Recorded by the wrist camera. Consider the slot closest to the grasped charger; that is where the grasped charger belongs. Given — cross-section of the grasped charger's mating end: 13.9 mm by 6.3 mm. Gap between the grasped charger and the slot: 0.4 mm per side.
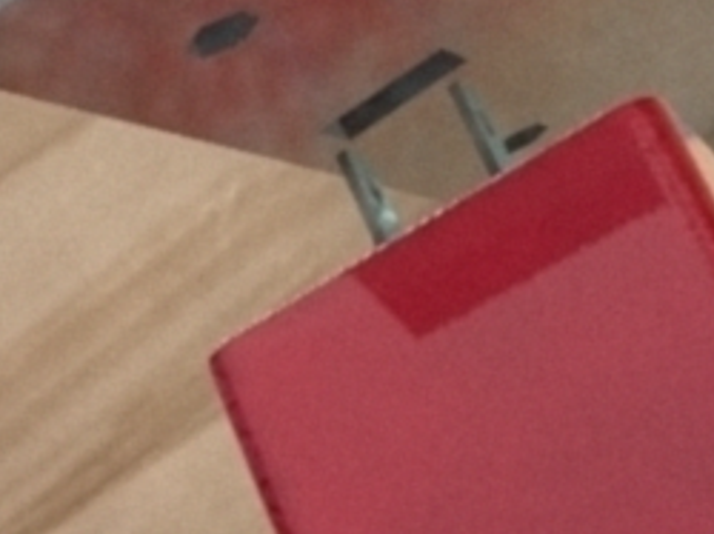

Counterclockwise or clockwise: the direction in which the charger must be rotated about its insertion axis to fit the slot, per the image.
counterclockwise
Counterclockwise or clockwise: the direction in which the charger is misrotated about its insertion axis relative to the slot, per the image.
clockwise
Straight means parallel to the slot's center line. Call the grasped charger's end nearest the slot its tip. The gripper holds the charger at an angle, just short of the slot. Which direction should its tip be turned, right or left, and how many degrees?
Left, 3 degrees
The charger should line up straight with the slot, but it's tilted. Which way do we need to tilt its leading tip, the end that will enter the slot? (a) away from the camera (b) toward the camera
b
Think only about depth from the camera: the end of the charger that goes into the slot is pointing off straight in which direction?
Away from the camera
